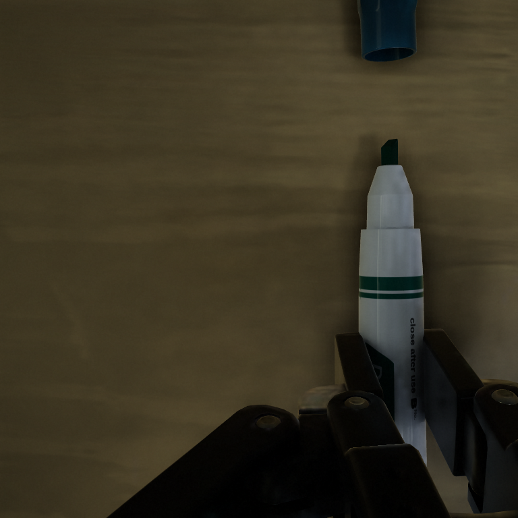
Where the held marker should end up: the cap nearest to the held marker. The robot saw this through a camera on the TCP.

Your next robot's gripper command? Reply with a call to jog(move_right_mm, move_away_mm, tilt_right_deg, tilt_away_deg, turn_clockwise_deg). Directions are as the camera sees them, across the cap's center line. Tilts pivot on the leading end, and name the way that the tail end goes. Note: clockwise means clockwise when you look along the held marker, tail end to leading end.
jog(0.3, 1.6, 2, 2, 0)
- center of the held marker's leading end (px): (390, 138)
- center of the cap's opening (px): (388, 54)
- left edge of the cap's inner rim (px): (364, 57)
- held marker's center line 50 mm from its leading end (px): (392, 322)
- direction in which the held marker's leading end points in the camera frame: [-0.02, -1.00, -0.04]
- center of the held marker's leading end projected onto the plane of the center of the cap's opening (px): (387, 53)
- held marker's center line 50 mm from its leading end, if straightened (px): (397, 321)
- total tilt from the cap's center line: 2.2°
